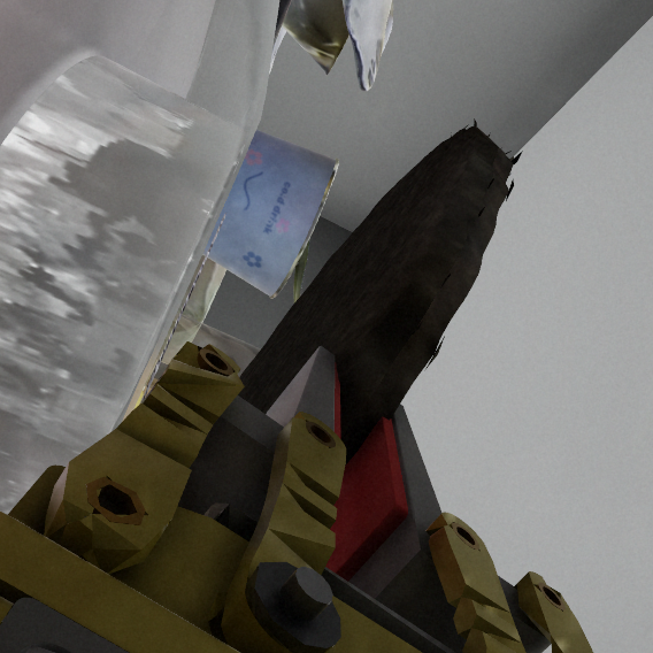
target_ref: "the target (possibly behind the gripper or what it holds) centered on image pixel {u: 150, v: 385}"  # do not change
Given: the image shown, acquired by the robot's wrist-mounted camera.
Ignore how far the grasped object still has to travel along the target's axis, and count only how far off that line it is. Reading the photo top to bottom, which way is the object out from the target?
Toward the top
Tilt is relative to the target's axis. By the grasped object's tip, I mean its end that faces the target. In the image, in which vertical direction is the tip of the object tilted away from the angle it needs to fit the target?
Up
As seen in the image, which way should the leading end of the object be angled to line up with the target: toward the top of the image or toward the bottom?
bottom
